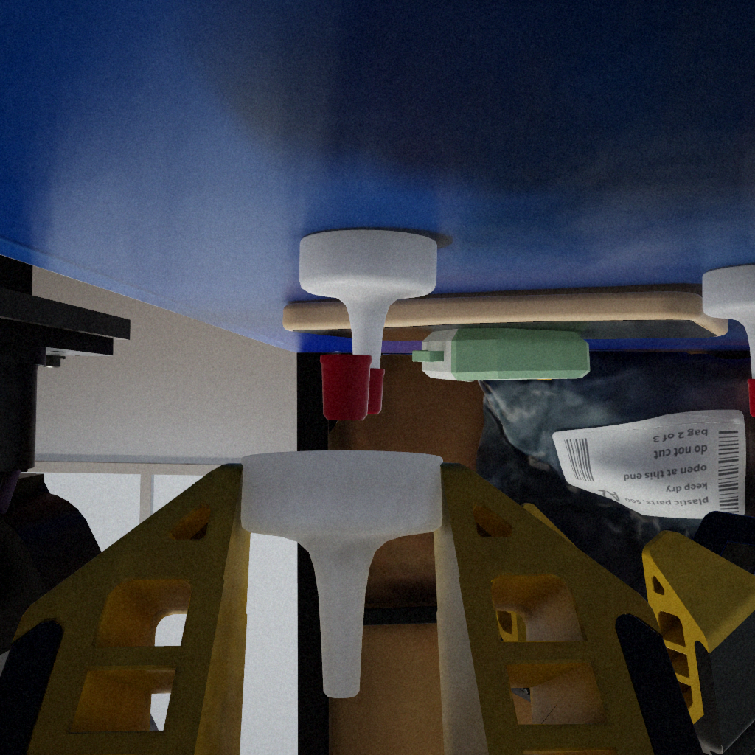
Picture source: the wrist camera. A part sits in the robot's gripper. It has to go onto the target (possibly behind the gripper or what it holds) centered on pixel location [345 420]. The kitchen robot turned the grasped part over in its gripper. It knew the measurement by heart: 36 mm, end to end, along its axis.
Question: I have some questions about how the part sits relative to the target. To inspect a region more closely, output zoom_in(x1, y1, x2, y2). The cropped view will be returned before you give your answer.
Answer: zoom_in(240, 360, 550, 670)
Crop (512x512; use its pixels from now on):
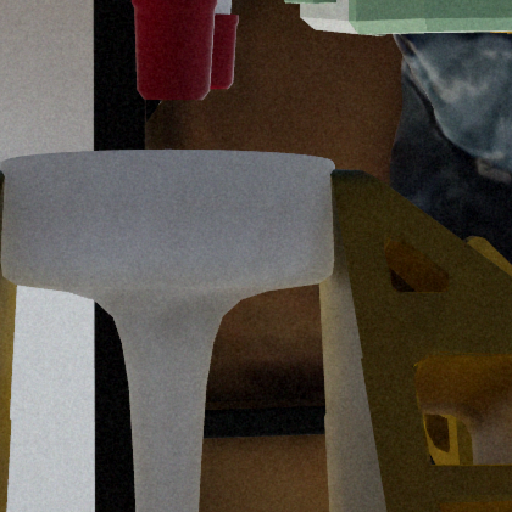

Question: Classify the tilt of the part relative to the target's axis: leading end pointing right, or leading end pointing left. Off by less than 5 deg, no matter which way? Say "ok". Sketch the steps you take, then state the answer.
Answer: Leading end at (168, 163)
30 mm back along its center line: (167, 485)
If it were straight, that would be at (163, 475)
The difference has a component of 4.0 px right
At about 10.57 px/mm, that's 4.0 / 10.57 = 0.4 mm
Its rear end leans asin(0.4 / 30) = 1° that way, so its leading end points left
Answer: ok

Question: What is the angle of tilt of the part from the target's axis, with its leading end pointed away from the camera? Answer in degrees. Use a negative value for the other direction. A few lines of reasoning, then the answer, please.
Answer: Leading end at (168, 163)
30 mm back along its center line: (167, 485)
If it were straight, that would be at (163, 475)
The difference has a component of 14.1 px towards the camera
At about 3.19 px/mm, that's 14.1 / 3.19 = 4.4 mm
Its rear end leans asin(4.4 / 30) = 8° that way, so its leading end points away from the camera
Answer: 8
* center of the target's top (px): (173, 99)
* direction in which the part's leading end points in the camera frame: [0.00, -0.99, 0.17]

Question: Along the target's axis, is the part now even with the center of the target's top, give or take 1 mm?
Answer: no
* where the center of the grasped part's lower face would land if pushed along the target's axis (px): (169, 99)
